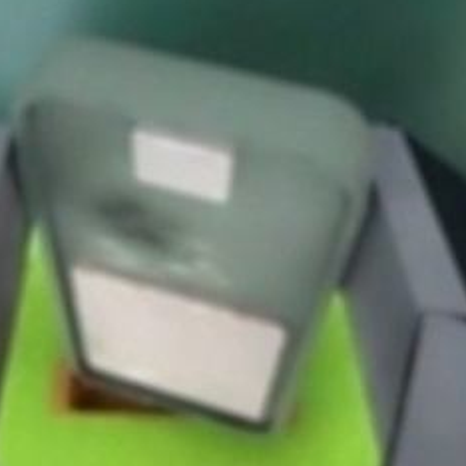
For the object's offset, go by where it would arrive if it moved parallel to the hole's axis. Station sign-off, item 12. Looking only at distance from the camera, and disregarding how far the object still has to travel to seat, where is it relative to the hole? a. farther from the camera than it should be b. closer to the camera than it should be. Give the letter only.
b
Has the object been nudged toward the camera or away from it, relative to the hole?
Toward it
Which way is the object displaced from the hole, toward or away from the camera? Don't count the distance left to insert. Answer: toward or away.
toward
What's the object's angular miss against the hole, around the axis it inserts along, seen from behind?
15.8 degrees clockwise
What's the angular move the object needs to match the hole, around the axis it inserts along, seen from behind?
15.8 degrees counterclockwise
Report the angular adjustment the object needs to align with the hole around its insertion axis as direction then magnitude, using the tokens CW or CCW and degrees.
CCW 15.8
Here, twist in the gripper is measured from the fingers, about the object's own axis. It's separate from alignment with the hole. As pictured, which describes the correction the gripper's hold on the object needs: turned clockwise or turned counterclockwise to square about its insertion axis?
It needs to be turned counterclockwise.
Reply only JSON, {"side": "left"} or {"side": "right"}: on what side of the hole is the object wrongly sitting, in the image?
{"side": "right"}
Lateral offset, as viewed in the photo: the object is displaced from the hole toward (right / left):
Right
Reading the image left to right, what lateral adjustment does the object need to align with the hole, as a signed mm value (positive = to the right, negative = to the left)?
-1 mm
